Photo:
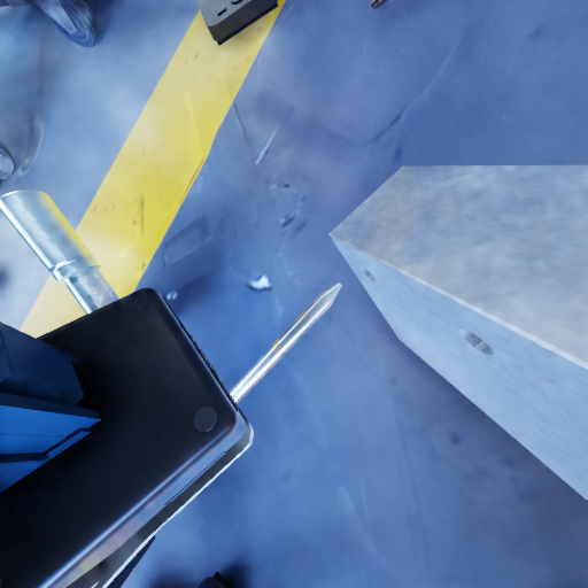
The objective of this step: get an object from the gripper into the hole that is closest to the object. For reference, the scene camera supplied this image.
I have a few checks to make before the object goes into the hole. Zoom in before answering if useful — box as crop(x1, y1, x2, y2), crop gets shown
crop(280, 240, 400, 360)
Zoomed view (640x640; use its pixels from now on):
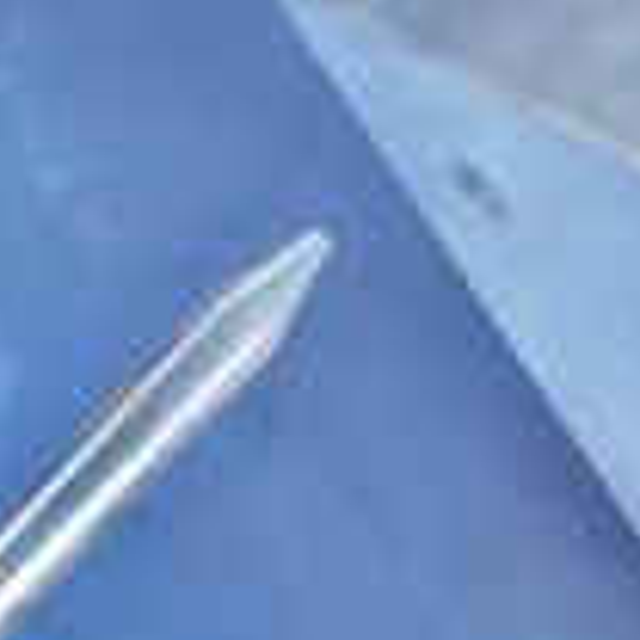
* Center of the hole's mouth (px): (467, 180)
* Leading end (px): (323, 234)
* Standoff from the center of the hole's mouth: 7.7 mm
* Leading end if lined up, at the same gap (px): (371, 266)
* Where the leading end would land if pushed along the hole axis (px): (410, 156)

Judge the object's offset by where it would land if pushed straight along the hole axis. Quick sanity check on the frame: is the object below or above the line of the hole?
Above

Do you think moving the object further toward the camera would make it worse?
No

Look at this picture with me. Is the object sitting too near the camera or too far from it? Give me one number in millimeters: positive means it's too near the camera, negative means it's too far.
-7.2 mm

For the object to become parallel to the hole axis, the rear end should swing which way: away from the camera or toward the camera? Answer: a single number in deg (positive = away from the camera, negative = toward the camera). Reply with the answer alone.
-6

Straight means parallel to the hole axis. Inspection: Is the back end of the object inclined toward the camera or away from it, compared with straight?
The back end is inclined 6° away from the camera.

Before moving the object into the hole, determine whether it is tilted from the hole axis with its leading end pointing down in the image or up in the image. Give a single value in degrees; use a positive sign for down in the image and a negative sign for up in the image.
-4

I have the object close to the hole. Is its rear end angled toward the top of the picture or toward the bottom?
Bottom
